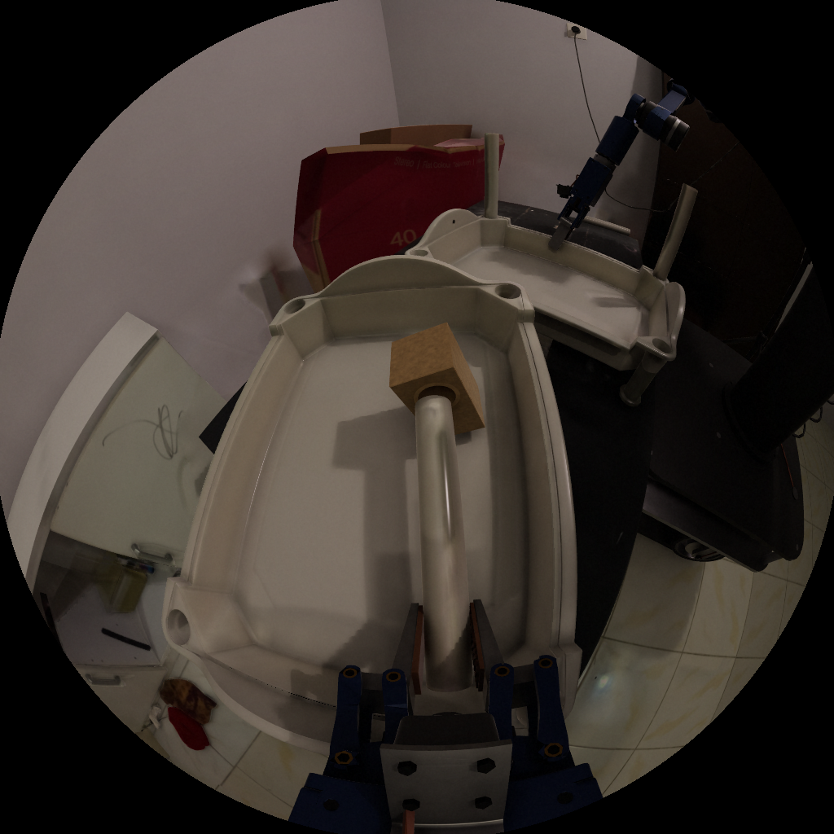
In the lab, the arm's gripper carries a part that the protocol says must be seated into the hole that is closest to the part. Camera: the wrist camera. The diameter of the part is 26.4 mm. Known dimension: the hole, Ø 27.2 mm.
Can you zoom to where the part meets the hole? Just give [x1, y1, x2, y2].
[330, 390, 510, 570]
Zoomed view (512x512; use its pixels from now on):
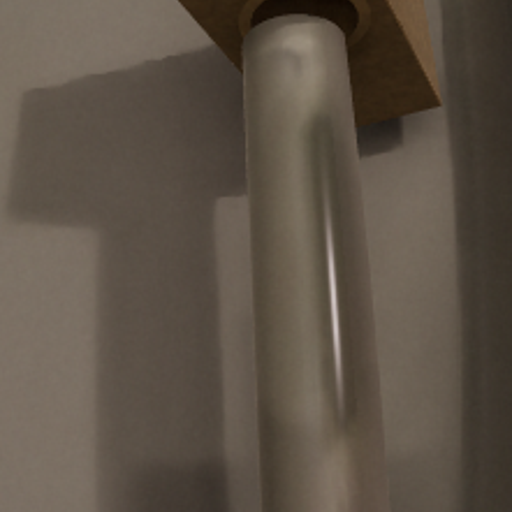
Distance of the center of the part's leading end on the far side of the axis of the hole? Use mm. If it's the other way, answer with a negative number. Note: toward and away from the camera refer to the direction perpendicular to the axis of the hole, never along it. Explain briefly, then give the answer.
Leading end at x=293, y=43, hole at x=304, y=21
Gap along the axis ≈ 2.2 mm
Pushed straight in, it lands at x=293, y=36
Its miss has a component of 14.1 px farther from the camera
Scale that way ≈ 2.35 px/mm
Offset = 14.1 / 2.35 = 6.0 mm
=> 6.0
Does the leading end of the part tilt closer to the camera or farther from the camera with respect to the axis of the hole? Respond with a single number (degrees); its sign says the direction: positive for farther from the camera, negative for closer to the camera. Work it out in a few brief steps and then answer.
If it were straight, the part would be seen about 54° from end-on
It's seen about 56° from end-on
Its tail end leans 56 - 54 = 2° farther from the camera, so its leading end points closer to the camera
=> -2
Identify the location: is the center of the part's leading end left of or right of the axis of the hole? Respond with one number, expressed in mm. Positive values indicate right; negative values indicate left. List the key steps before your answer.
Leading end at x=293, y=43, hole at x=304, y=21
Gap along the axis ≈ 2.2 mm
Pushed straight in, it lands at x=293, y=36
Its miss has a component of 12.7 px left
Scale that way ≈ 3.93 px/mm
Offset = 12.7 / 3.93 = 3.2 mm
=> -3.2
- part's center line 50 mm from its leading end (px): x=307, y=226
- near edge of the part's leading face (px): x=291, y=13
